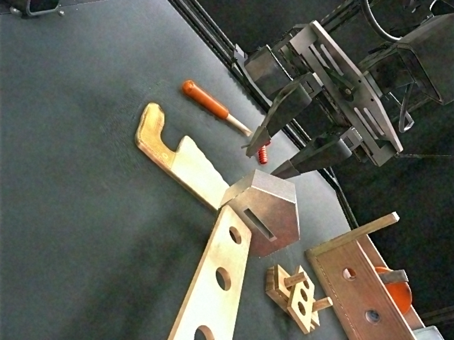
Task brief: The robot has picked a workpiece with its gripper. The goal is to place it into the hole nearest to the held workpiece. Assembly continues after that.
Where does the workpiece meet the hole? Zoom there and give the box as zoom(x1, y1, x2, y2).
zoom(130, 140, 330, 340)
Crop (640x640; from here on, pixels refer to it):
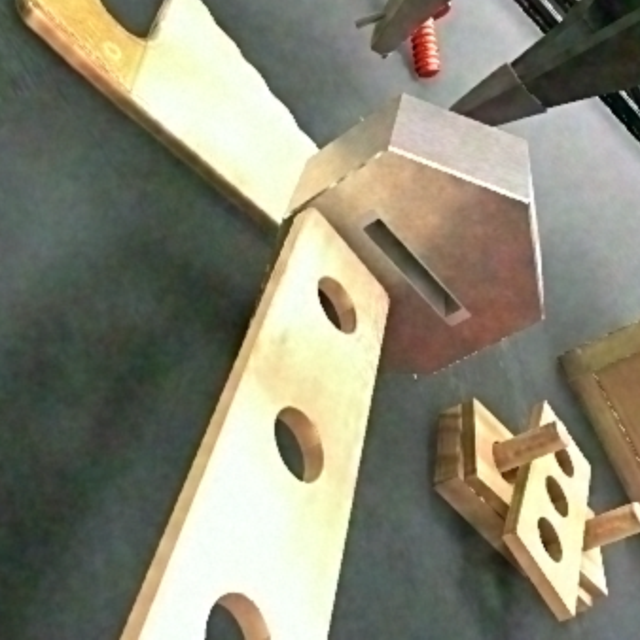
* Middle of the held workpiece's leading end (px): [344, 254]
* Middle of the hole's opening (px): [412, 269]
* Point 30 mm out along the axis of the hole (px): [397, 362]
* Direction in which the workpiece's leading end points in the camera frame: [0.19, -0.38, 0.90]
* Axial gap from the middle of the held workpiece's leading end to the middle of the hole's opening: 2.3 mm
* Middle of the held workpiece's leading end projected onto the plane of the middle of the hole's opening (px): [345, 248]
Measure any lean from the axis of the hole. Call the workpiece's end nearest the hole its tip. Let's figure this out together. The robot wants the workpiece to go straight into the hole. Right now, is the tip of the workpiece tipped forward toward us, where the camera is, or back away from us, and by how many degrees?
Back away from us, 3 degrees.
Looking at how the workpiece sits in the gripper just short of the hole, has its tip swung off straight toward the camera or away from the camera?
Its tip has swung 3° away from the camera.
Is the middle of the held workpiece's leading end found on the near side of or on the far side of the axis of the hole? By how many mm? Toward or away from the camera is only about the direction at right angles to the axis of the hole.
Near side, 1.2 mm
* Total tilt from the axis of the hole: 3°
